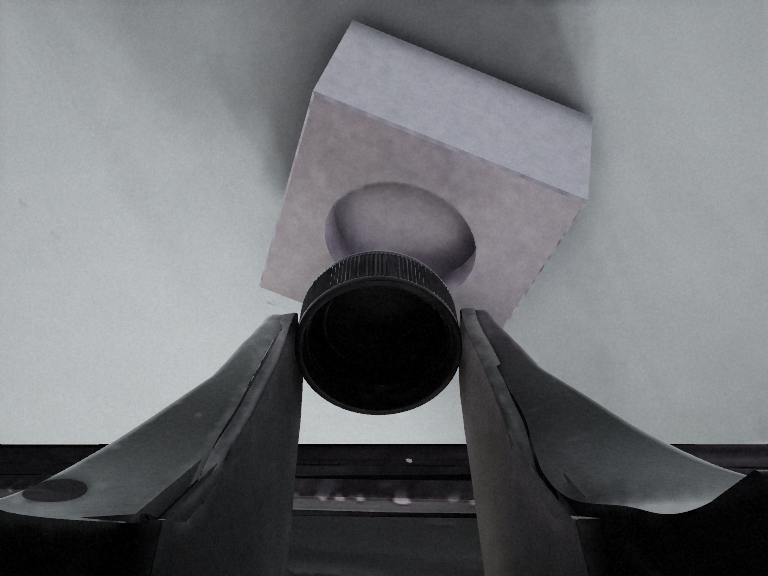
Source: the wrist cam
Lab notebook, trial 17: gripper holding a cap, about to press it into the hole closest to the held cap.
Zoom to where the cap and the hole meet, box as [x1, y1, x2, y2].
[290, 90, 580, 380]
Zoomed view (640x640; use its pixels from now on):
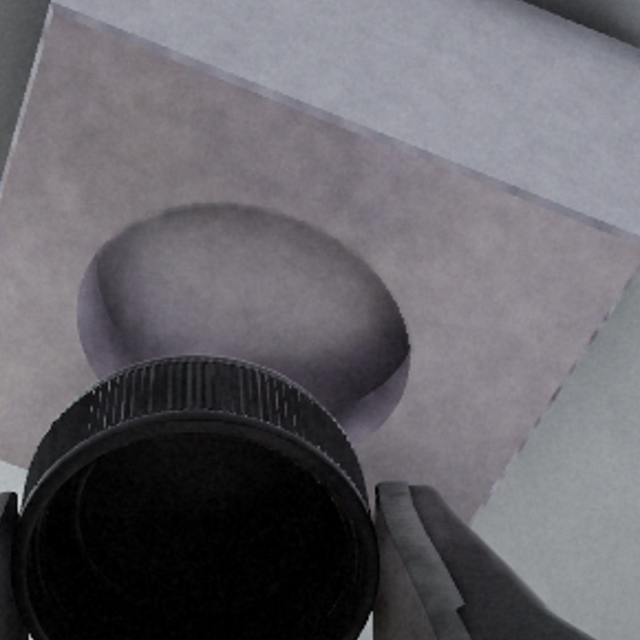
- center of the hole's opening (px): (240, 343)

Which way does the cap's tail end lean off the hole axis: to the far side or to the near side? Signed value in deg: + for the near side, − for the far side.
15

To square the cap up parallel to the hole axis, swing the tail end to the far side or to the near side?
far side
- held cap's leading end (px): (195, 492)

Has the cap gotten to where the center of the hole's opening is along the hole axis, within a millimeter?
no
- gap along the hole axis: 19 mm
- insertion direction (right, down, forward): [0.22, -0.68, 0.70]
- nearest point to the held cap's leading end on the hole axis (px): (196, 480)
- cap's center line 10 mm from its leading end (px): (195, 559)

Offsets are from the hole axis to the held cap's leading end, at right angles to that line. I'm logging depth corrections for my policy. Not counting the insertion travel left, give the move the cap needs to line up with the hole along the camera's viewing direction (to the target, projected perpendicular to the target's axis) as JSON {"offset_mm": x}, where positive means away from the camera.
{"offset_mm": -2}
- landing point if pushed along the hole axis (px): (238, 355)
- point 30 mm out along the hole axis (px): (166, 575)
